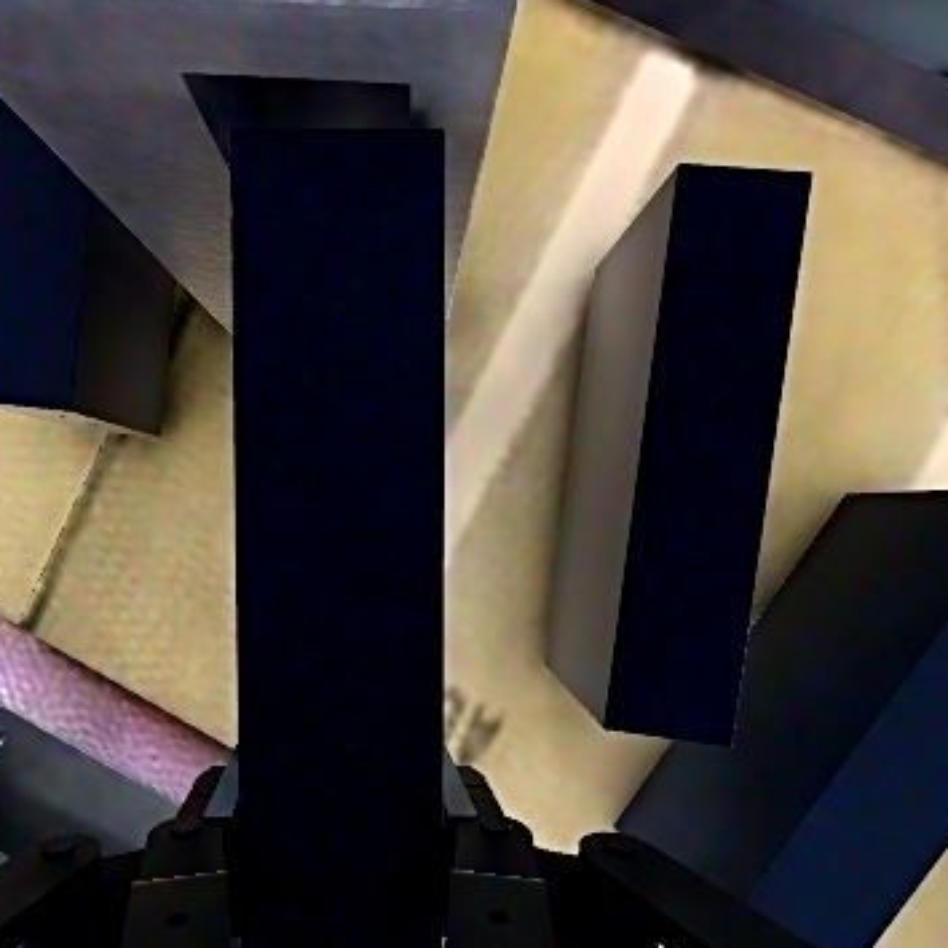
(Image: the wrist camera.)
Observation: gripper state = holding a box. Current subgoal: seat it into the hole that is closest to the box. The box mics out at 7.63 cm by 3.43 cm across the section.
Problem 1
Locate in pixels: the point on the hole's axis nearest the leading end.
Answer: (322, 219)
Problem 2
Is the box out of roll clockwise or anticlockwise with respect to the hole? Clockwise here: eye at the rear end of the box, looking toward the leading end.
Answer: Clockwise
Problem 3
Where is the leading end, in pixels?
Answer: (337, 227)
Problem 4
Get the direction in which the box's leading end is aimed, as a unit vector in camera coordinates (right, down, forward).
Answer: [-0.01, -1.00, -0.05]
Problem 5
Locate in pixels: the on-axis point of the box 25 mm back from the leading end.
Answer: (338, 344)
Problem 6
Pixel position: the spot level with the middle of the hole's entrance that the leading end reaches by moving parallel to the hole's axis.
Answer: (339, 208)
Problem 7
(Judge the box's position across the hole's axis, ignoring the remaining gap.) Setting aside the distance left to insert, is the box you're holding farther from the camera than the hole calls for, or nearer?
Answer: Farther
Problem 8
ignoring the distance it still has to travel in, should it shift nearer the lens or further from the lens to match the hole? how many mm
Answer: nearer the lens, 2.6 mm
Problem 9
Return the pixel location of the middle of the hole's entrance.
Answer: (324, 200)
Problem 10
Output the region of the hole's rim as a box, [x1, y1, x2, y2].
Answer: [179, 72, 411, 274]
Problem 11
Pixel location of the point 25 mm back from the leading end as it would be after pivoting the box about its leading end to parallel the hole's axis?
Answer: (325, 343)
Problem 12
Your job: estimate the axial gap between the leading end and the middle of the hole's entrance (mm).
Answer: 4.0
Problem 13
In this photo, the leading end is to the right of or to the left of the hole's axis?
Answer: Right
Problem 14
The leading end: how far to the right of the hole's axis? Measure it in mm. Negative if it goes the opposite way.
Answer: +3.4
